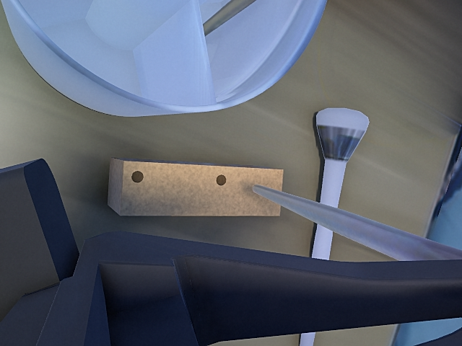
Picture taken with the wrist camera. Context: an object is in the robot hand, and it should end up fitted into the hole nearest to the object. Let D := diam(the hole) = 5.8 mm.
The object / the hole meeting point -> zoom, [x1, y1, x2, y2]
[200, 150, 310, 260]
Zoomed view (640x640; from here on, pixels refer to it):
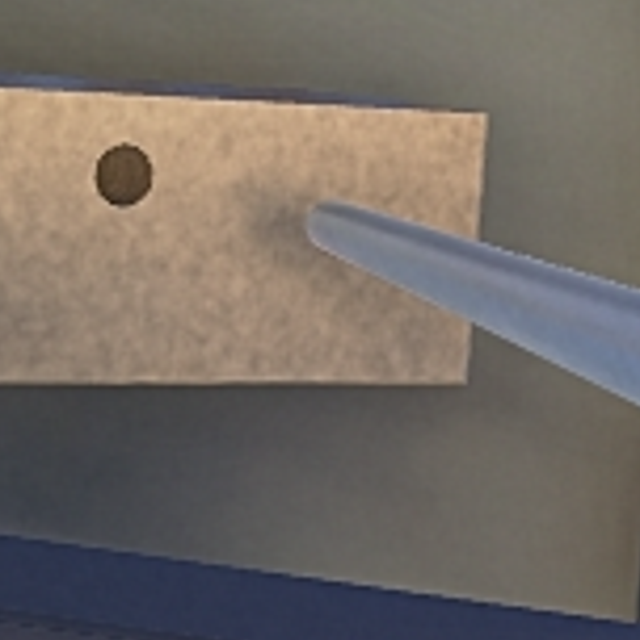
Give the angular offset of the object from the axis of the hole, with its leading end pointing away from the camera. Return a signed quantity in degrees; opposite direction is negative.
6
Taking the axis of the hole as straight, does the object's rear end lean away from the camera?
No
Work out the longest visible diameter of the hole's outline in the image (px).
64 px
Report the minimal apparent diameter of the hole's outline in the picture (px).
58 px
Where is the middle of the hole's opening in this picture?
(124, 175)
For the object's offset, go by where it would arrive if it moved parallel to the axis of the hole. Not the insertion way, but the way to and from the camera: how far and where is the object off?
3 mm too far from the camera
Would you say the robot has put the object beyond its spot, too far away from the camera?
Yes
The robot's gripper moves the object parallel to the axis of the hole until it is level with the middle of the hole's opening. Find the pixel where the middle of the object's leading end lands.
(153, 184)
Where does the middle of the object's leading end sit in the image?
(322, 221)
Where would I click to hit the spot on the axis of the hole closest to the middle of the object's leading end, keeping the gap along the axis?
(289, 212)
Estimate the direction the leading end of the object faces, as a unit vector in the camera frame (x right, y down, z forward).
[-0.30, -0.11, 0.95]
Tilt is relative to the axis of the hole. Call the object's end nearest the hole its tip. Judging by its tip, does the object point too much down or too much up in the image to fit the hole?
up
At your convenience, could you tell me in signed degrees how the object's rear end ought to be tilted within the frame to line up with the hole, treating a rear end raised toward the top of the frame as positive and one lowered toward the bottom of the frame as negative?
+3°
